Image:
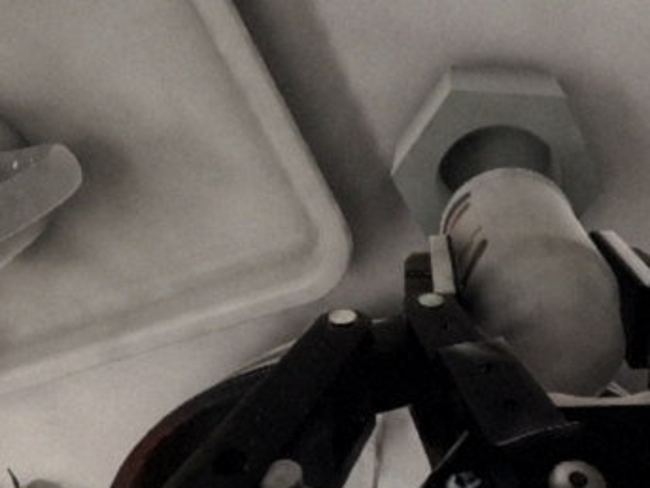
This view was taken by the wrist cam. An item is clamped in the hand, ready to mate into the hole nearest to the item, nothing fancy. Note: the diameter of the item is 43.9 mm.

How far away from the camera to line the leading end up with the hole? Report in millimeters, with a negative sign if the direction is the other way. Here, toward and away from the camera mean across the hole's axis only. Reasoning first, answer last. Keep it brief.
Leading end at (506,230), hole at (497,184)
Gap along the axis ≈ 26.6 mm
Pushed straight in, it lands at (500,194)
Its miss has a component of 10.3 px farther from the camera
Scale that way ≈ 2.42 px/mm
Offset = 10.3 / 2.42 = 4.3 mm
So: -4.3
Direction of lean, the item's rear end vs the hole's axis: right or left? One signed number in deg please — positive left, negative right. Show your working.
Leading end at (506,230)
50 mm back along its center line: (540,309)
If it were straight, that would be at (524,333)
The difference has a component of 19.7 px right
At about 4.09 px/mm, that's 19.7 / 4.09 = 4.8 mm
Its rear end leans asin(4.8 / 50) = 6° that way, so its leading end points left
So: -6
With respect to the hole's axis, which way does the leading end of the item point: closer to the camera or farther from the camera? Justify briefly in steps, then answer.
Leading end at (506,230)
50 mm back along its center line: (540,309)
If it were straight, that would be at (524,333)
The difference has a component of 19.4 px closer to the camera
At about 3.22 px/mm, that's 19.4 / 3.22 = 6.0 mm
Its rear end leans asin(6.0 / 50) = 7° that way, so its leading end points farther from the camera
So: farther
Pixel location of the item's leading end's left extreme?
(440,244)
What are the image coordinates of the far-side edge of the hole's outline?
(506,237)
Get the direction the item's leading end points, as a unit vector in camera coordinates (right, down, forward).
[-0.03, -0.30, 0.95]
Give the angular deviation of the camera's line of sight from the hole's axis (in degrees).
26°
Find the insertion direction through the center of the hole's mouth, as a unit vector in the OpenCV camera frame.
[0.04, -0.43, 0.90]
